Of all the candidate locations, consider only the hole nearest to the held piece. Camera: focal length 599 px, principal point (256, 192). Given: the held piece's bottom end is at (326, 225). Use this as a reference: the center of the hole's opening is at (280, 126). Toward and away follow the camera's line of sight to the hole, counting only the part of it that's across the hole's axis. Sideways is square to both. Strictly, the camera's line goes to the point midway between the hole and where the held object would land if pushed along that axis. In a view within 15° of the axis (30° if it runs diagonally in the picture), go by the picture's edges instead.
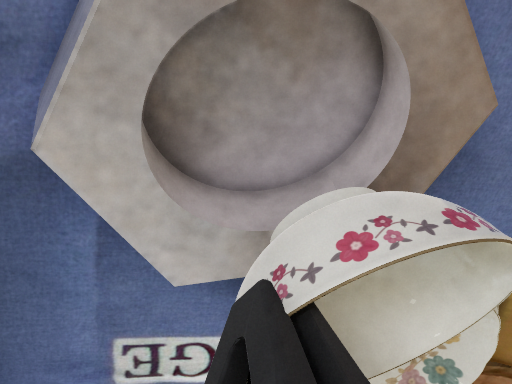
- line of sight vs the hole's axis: 34°
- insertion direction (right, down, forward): [-0.20, -0.60, 0.78]
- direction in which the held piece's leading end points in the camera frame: [-0.33, -0.77, 0.54]
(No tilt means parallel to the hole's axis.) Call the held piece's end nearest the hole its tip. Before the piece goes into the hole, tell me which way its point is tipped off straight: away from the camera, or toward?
Toward
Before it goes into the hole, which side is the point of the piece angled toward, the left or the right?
It's angled toward the left.
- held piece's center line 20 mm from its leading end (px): (352, 279)
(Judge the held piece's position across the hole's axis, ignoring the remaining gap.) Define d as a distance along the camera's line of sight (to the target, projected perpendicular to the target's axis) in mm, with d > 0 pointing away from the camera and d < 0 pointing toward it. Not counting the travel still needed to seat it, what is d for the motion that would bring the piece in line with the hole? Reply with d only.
-31.6
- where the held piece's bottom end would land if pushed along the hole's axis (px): (313, 196)
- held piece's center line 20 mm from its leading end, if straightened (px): (346, 269)
